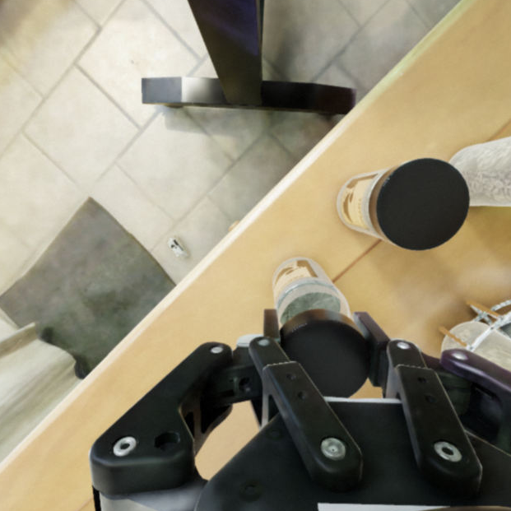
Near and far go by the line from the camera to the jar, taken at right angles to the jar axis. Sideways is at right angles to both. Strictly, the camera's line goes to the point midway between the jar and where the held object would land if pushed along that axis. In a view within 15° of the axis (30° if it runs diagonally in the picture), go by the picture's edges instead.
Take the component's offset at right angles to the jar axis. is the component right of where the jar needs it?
no

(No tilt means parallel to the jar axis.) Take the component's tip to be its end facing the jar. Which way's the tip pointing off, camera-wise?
Toward the camera.

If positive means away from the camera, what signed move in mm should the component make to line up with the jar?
-5.4 mm

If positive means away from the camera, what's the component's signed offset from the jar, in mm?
+5.4 mm
